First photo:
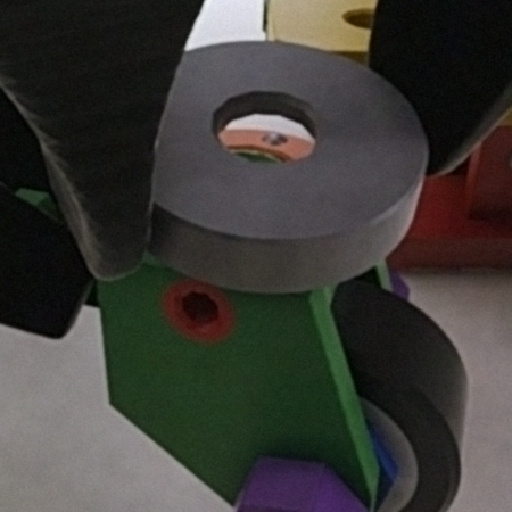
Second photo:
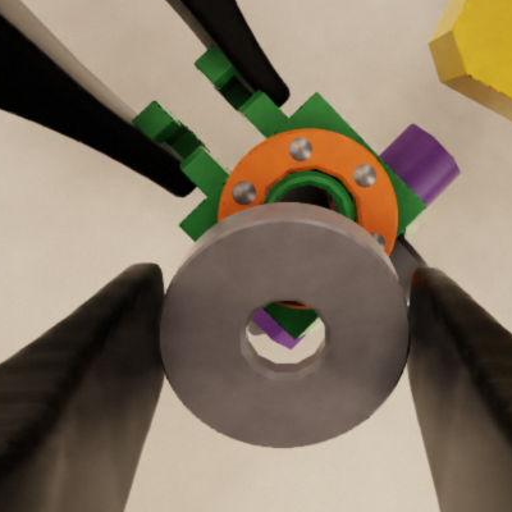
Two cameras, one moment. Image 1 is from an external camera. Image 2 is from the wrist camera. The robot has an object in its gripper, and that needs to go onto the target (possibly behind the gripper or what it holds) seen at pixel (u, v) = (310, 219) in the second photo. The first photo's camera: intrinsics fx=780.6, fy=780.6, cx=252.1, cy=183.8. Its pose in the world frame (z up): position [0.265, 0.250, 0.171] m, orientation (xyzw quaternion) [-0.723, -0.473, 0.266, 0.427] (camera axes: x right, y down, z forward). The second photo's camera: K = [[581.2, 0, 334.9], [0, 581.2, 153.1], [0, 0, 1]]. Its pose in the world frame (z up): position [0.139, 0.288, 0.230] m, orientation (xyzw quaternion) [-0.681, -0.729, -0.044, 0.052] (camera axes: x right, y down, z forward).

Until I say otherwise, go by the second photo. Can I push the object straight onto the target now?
No. Swing the object's rear end 4 degrees to the right and 13 degrees toward the top of the picture, pivoting on its leading end. Move the object 5.6 mm to the right and 18.0 mm toward the top of the picture. Then slide it straight on.
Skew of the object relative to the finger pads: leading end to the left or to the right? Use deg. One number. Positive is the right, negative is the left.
0
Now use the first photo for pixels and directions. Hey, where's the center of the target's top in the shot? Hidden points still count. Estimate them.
(242, 169)
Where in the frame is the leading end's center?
(263, 177)
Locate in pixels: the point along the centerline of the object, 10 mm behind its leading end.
(268, 127)
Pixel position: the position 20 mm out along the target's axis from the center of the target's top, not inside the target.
(243, 65)
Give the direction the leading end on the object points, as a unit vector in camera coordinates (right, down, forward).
[-0.06, 0.73, 0.68]
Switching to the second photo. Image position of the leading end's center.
(287, 312)
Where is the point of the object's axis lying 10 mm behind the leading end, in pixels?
(285, 338)
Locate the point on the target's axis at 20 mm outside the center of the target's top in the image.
(320, 230)
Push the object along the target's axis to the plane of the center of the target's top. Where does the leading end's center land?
(285, 302)
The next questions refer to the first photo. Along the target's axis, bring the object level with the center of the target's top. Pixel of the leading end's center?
(262, 224)
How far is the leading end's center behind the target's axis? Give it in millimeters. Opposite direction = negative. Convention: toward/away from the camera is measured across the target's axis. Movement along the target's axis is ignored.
-18.4
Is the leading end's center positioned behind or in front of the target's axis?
in front
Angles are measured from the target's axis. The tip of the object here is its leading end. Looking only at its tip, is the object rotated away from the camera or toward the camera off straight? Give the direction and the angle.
Away from the camera, 13°
